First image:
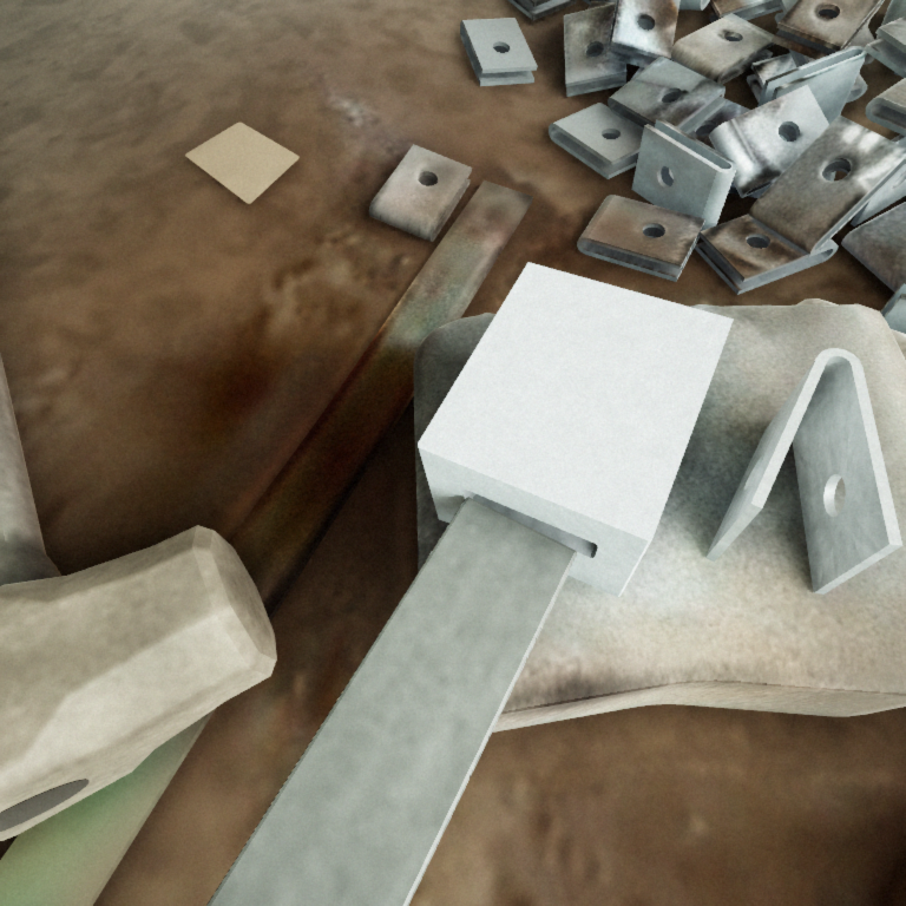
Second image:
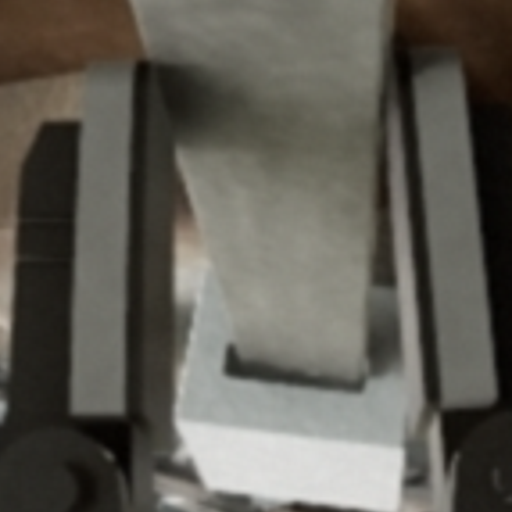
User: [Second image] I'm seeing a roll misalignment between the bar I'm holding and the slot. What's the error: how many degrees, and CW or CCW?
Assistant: 4.2° CW
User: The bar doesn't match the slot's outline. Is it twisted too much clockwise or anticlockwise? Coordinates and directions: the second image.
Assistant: clockwise
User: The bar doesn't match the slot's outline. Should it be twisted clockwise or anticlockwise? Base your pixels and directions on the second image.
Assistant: anticlockwise
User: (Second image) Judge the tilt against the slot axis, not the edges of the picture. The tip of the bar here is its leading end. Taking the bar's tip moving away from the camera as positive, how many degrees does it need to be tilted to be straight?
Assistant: -6.8°
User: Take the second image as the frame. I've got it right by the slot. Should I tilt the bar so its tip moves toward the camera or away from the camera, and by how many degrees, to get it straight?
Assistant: Tip toward the camera, 6.8°
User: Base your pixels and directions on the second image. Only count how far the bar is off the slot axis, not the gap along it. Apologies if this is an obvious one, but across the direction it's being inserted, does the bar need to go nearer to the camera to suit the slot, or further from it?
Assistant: nearer
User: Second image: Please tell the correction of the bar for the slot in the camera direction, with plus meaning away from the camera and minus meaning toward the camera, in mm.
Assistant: -0.7 mm
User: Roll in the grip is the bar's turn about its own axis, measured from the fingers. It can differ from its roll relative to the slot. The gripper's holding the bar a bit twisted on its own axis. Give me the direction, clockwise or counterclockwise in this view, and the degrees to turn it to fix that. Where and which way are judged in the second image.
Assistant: Counterclockwise, 14.4°
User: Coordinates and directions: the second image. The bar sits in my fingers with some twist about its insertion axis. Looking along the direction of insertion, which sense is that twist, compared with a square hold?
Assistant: Clockwise
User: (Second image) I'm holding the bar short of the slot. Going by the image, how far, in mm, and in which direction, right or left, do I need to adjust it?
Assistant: 1.5 mm, left
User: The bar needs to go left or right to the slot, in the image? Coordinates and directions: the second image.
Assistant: Left
